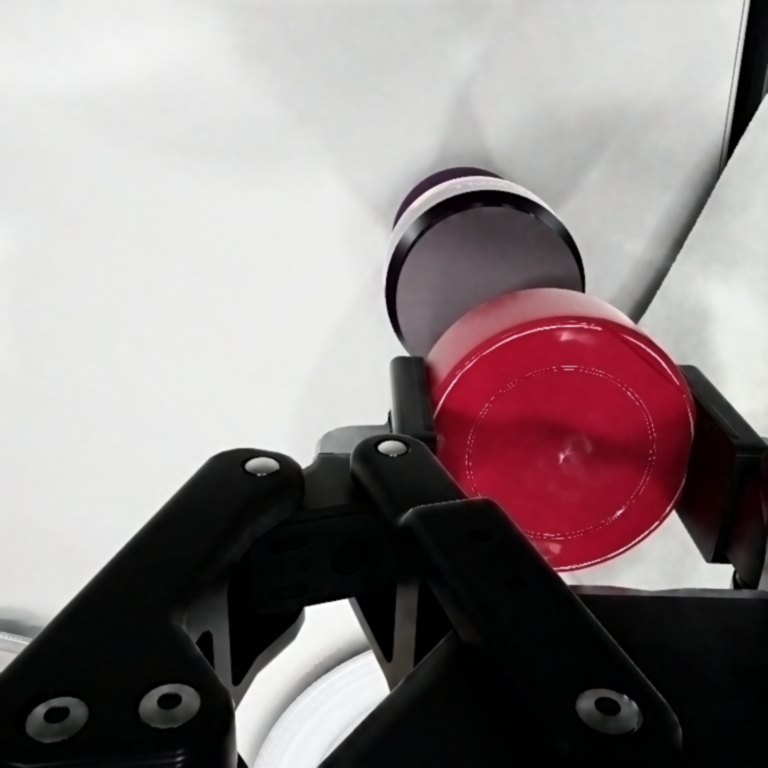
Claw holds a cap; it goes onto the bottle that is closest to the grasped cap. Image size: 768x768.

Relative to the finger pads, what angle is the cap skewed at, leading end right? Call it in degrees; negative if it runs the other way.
-1

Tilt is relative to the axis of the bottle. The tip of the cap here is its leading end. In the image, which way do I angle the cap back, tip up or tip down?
Tip down

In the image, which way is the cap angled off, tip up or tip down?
Tip up

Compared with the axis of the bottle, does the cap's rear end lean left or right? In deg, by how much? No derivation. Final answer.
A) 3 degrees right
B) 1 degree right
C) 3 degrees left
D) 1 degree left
A

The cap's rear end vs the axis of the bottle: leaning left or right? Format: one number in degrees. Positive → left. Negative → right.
-3

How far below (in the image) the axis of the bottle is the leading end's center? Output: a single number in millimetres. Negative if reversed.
16

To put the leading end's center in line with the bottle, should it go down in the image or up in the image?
up

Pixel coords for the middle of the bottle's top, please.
[488, 301]

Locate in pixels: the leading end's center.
[537, 410]

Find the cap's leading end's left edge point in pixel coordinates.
[411, 411]

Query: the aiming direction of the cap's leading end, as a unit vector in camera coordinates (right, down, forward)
[-0.03, -0.35, 0.94]

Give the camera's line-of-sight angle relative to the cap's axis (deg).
25

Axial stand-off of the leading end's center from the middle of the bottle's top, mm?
Hard to tell when looking along the axis: roughly 21 to 42 mm. A look from the side would settle it.

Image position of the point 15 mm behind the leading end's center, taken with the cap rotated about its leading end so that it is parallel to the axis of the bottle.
[549, 436]

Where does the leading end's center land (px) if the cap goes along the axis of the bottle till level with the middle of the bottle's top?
[519, 367]
